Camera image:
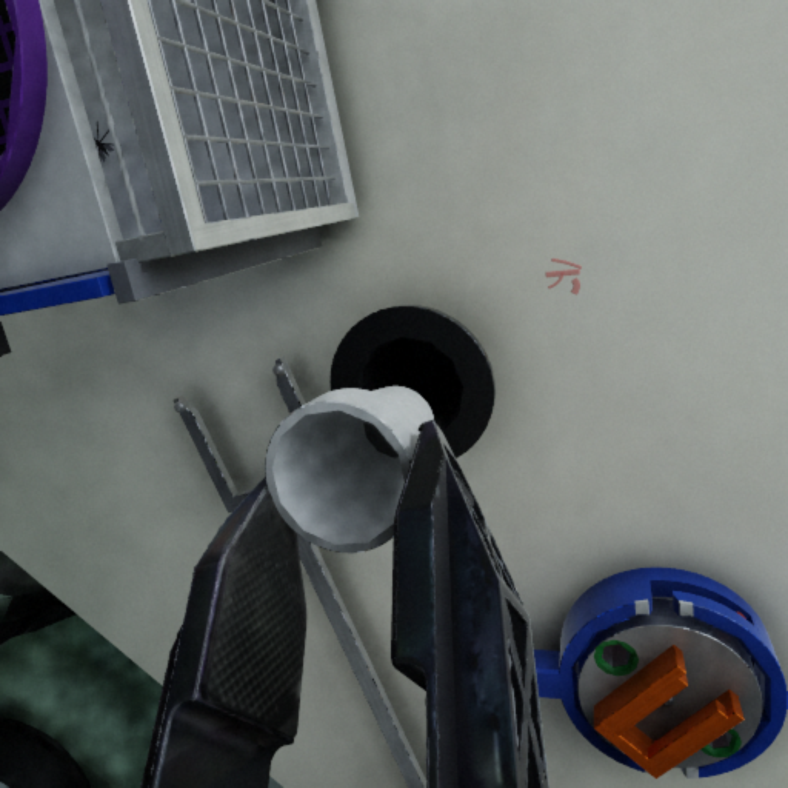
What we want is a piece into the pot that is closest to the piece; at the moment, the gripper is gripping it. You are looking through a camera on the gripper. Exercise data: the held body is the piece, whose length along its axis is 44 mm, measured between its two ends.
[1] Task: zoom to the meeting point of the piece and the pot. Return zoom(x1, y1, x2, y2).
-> zoom(250, 340, 540, 630)
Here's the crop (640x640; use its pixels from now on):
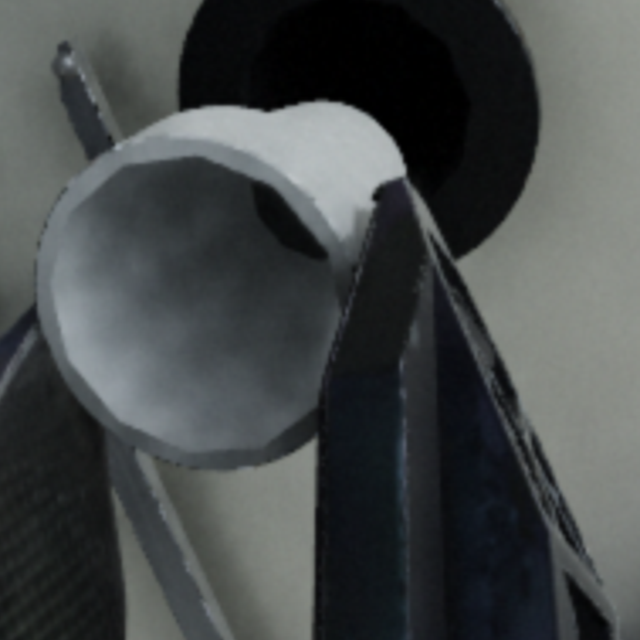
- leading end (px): (327, 182)
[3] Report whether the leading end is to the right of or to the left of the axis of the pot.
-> right
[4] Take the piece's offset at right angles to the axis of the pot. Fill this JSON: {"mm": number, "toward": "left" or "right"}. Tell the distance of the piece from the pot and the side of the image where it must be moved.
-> {"mm": 3, "toward": "left"}
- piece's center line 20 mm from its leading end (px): (274, 231)
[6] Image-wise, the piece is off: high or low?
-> Low
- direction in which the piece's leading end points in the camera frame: [0.29, -0.22, 0.93]
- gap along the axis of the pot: 22 mm
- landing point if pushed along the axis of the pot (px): (370, 125)
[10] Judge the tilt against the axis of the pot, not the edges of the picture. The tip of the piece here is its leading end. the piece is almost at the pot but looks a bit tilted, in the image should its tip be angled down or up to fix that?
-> its tip should be angled up.
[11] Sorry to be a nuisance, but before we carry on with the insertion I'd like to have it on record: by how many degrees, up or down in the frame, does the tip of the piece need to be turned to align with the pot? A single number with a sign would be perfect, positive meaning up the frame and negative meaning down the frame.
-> +5°
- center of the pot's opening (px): (351, 110)
